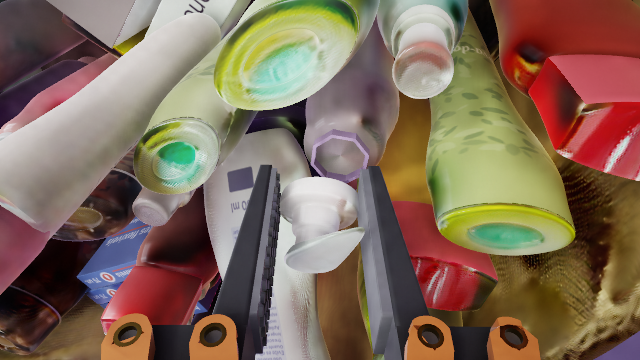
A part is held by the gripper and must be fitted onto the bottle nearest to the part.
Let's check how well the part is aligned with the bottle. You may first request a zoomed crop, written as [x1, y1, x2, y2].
[220, 90, 420, 290]
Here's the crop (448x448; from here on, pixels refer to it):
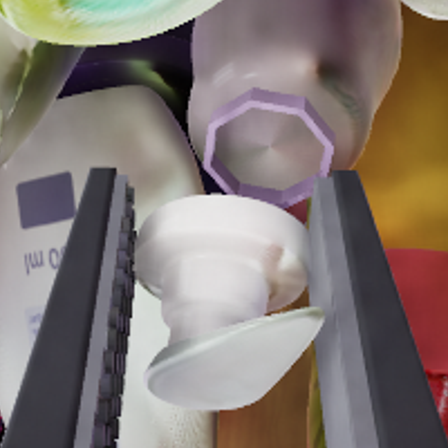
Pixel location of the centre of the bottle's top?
(266, 157)
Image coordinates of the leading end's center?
(226, 241)
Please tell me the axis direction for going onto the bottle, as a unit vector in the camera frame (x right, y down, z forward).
[0.14, -0.61, 0.78]
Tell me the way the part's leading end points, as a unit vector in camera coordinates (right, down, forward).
[0.07, -0.81, 0.57]
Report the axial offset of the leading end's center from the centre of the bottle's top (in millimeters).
22.7
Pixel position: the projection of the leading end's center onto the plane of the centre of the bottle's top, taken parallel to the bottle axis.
(241, 166)
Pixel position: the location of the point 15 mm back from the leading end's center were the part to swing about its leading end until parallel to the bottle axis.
(213, 300)
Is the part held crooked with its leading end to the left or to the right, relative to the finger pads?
Right
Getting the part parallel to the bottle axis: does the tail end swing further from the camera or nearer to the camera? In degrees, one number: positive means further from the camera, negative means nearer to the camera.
-16.0
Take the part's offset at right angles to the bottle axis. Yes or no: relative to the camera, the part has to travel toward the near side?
Yes
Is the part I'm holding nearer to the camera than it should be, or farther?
It's farther than it should be.
